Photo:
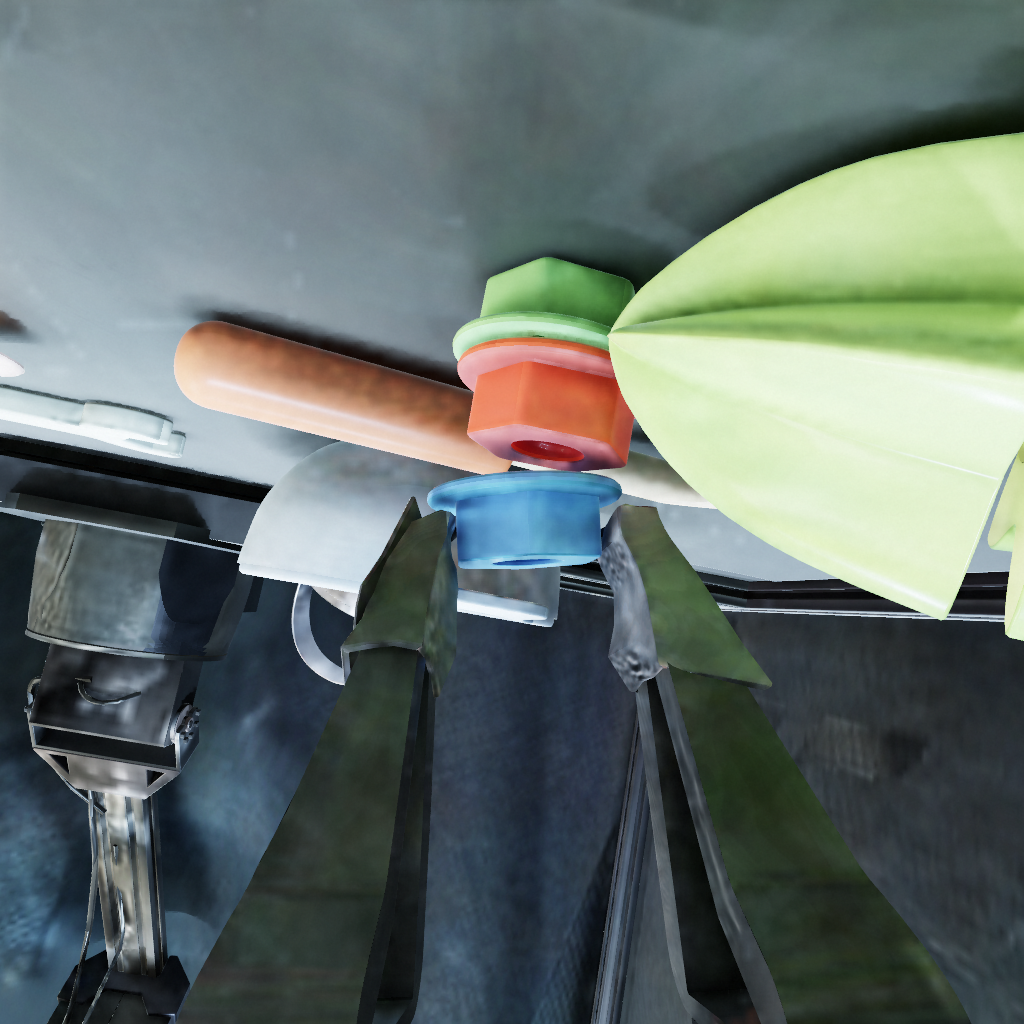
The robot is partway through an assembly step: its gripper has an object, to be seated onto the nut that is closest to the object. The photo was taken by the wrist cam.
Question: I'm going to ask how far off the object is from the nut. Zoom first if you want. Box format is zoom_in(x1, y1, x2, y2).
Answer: zoom_in(400, 320, 690, 610)
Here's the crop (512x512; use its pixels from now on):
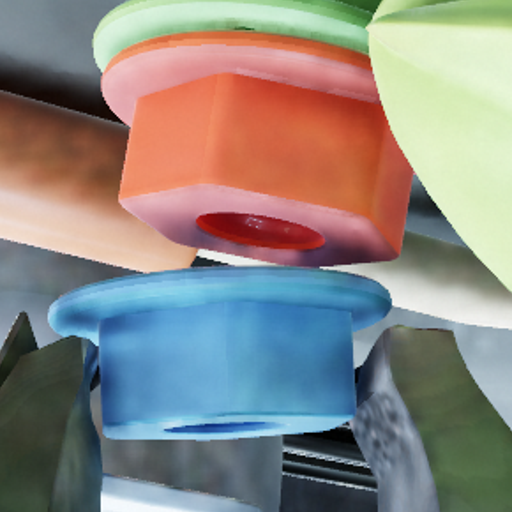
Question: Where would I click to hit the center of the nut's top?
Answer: (260,233)
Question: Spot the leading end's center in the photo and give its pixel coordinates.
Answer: (219,300)
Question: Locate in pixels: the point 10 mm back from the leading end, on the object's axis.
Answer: (223,398)
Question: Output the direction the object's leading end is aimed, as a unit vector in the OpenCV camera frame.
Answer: [-0.04, -0.99, 0.16]
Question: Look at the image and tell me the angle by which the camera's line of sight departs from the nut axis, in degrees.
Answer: 76
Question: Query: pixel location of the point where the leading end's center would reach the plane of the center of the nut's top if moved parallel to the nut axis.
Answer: (227,250)
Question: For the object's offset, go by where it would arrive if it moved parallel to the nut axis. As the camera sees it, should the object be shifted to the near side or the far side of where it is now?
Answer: the near side
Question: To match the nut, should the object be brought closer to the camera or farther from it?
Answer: Closer
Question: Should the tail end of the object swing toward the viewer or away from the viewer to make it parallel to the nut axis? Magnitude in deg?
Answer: 1° away
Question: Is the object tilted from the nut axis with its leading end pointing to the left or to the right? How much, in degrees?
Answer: 12° left
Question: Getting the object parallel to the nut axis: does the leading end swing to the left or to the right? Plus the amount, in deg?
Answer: 12° right
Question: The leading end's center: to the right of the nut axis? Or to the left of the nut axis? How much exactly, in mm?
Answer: 3 mm left
